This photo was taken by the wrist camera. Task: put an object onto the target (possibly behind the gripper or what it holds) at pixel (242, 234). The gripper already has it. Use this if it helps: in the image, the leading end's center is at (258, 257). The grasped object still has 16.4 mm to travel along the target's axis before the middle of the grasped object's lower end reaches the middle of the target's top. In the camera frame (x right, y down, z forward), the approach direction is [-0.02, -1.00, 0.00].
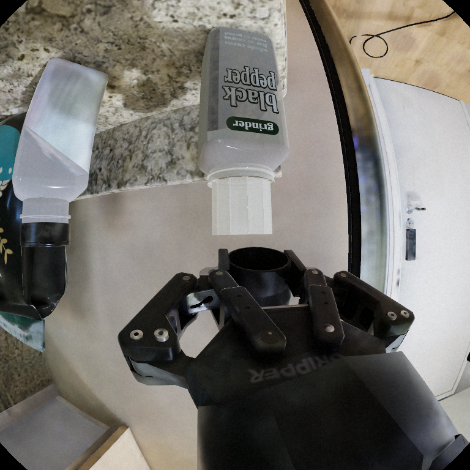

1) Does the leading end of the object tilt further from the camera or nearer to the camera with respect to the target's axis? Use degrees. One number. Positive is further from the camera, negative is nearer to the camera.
-16.6
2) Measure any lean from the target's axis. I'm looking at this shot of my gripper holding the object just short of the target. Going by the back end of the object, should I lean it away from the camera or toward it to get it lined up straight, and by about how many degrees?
Toward the camera, 16.6°
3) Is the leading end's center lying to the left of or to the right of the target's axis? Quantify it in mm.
right, 11 mm
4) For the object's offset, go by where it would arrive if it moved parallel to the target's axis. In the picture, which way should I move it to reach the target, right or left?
left
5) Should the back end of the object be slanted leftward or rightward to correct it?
It should be slanted rightward.
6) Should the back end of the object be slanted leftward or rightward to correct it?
It should be slanted rightward.
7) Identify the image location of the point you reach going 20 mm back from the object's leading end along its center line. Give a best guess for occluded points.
(257, 281)
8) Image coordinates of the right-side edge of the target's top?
(272, 234)
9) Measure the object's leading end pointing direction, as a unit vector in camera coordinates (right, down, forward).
[0.01, -0.96, -0.29]
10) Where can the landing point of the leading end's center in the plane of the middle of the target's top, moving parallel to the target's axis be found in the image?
(258, 234)
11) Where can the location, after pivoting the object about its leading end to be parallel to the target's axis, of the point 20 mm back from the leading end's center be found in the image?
(258, 284)
